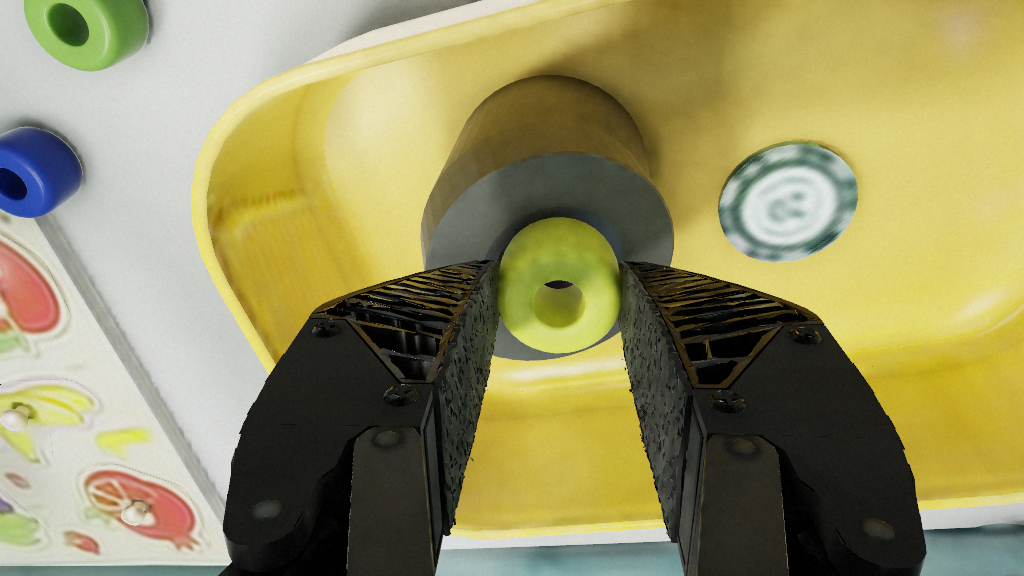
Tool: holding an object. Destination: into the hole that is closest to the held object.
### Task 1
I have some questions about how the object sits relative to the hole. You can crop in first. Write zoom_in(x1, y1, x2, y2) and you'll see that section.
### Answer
zoom_in(430, 90, 710, 370)
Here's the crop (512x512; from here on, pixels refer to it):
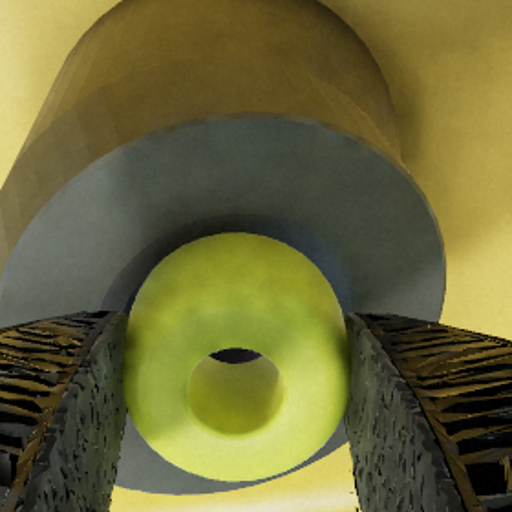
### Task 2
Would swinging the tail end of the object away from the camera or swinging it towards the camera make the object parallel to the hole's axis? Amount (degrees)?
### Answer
Away, 14 degrees
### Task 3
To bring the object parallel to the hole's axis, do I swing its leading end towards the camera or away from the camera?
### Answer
Towards
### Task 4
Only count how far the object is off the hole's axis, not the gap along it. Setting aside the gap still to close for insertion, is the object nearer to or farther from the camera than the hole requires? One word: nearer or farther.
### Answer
nearer
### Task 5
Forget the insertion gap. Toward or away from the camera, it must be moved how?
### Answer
Away from the camera
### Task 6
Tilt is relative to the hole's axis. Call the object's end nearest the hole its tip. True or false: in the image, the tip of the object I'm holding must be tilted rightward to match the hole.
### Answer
False
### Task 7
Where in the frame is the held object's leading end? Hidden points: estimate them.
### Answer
[235, 323]
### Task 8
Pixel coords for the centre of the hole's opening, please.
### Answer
[224, 327]
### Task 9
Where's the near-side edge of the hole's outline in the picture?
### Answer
[191, 244]
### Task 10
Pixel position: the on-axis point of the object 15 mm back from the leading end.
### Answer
[235, 376]
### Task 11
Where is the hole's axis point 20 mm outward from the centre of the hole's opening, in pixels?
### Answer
[259, 417]
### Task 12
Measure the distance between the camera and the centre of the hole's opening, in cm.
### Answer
17.4 cm
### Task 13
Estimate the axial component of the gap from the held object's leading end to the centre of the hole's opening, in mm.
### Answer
8.2 mm
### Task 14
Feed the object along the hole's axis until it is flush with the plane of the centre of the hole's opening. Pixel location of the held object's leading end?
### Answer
[221, 288]
